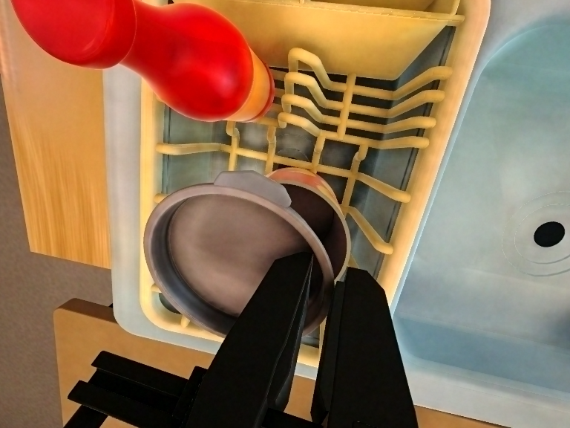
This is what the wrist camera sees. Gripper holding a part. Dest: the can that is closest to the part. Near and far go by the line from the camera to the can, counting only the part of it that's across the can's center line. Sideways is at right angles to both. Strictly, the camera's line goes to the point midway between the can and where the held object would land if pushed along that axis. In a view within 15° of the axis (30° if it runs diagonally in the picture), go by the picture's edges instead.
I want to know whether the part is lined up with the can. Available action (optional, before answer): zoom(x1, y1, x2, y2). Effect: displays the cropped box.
zoom(140, 120, 410, 390)
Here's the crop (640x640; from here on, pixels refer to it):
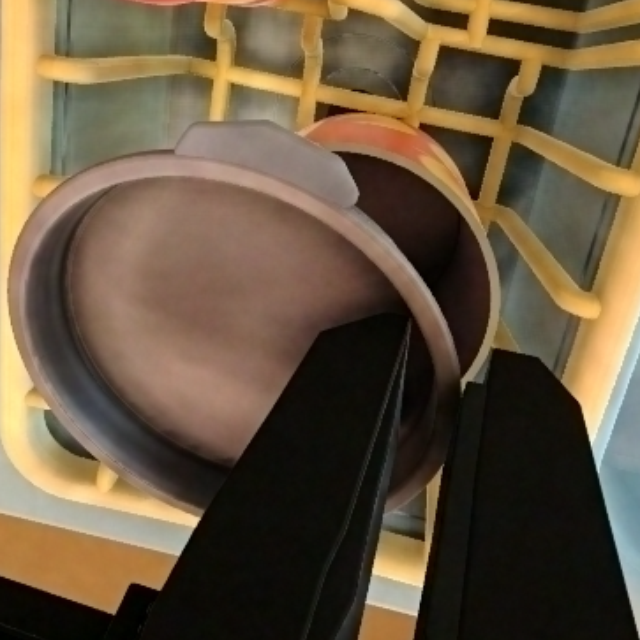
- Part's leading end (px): (242, 337)
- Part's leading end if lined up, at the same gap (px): (310, 379)

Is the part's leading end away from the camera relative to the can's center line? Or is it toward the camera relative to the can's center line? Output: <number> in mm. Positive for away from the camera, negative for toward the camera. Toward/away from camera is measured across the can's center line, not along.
-2

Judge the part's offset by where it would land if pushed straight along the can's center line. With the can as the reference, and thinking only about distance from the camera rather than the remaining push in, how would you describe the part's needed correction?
Further from the camera
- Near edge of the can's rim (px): (400, 164)
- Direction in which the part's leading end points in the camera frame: [0.22, -0.45, 0.87]

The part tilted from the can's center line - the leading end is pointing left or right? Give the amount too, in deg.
Right, 1 degree

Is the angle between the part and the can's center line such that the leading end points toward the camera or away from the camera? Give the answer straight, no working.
Toward

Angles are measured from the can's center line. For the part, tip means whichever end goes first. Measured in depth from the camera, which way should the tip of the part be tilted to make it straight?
Away from the camera
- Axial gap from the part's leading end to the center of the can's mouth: 30 mm
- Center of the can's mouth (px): (336, 300)
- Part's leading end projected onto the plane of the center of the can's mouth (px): (284, 268)
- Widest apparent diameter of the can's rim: 303 px
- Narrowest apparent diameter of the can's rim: 275 px
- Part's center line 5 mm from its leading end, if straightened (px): (233, 354)
